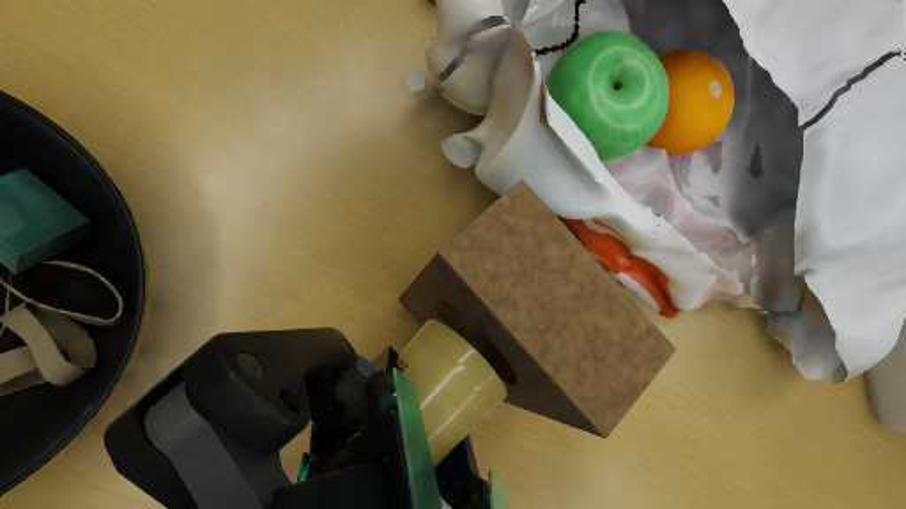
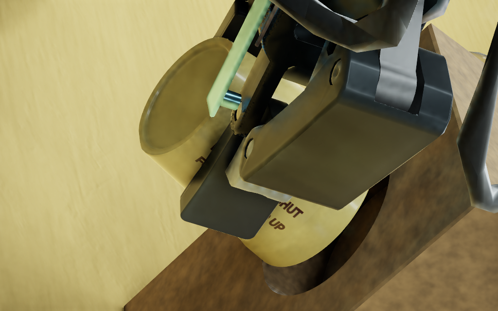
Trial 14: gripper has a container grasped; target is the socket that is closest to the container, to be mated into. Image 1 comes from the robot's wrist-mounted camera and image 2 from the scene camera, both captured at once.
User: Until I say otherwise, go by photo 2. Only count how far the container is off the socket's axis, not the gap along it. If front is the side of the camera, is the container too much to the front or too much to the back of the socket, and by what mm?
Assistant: Too much to the front, 4 mm.

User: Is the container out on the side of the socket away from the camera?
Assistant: No

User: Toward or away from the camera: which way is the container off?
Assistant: Toward the camera

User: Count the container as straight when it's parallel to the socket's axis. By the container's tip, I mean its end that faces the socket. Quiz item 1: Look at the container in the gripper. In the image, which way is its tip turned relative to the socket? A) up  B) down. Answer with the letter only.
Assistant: B

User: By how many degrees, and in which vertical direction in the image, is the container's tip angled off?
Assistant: 2.2° down

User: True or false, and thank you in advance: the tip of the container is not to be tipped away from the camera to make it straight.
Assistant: True

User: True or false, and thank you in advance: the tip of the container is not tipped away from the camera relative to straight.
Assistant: False

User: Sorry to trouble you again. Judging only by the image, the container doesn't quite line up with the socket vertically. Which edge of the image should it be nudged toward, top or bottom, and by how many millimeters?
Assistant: Bottom, 3 mm
